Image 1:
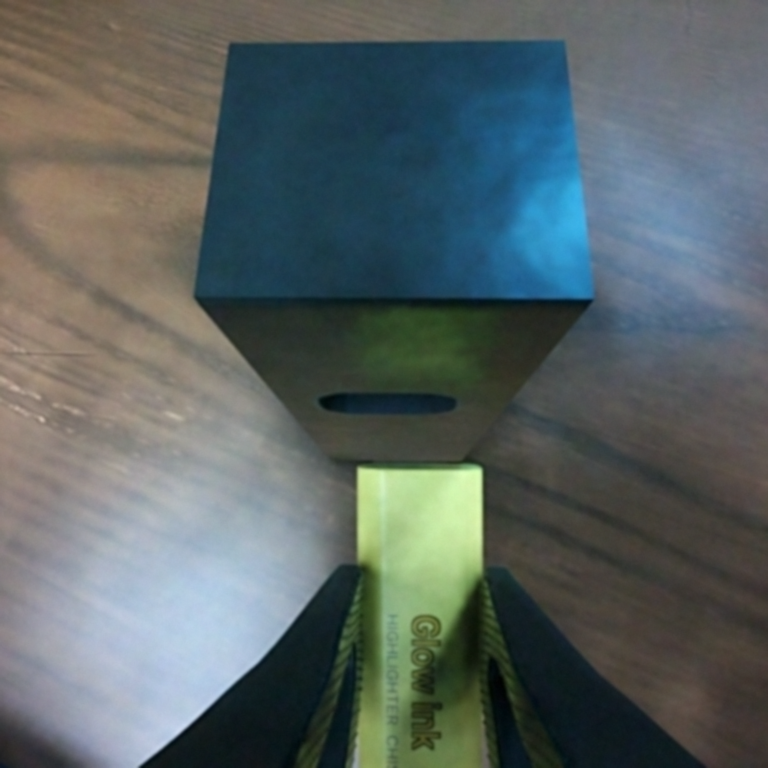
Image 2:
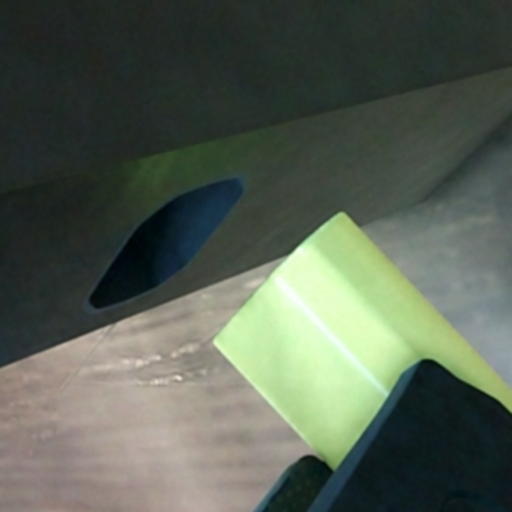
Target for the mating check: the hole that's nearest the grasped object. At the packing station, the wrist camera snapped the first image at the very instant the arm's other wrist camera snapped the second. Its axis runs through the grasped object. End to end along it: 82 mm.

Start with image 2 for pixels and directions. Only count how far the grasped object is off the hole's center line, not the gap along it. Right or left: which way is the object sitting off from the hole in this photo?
right

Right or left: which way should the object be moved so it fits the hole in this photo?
left

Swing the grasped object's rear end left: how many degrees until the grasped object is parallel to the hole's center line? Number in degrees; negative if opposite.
10

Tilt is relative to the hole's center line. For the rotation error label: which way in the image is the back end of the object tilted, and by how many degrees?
Right, 10°

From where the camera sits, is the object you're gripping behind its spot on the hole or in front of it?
In front

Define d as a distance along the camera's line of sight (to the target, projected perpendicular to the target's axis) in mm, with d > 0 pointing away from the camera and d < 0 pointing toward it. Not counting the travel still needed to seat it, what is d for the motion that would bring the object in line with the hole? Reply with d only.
0.9

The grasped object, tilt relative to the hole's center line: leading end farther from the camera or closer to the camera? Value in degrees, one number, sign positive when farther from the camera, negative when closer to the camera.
-8

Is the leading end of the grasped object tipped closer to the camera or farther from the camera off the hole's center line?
closer
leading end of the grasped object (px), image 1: (419, 466)
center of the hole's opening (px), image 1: (387, 404)
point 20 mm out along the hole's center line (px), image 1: (385, 512)
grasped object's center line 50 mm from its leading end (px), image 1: (419, 732)
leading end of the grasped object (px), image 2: (274, 278)
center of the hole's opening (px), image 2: (165, 246)
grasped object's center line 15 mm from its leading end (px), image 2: (363, 372)
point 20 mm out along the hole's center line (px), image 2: (254, 387)
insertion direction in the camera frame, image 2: [-0.55, -0.80, 0.22]
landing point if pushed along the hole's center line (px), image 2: (226, 205)
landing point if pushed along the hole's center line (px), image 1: (419, 412)

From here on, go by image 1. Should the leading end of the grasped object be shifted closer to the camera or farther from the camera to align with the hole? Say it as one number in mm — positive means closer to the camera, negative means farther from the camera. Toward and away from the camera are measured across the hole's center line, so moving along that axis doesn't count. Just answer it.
6.1

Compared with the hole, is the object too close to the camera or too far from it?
Too far
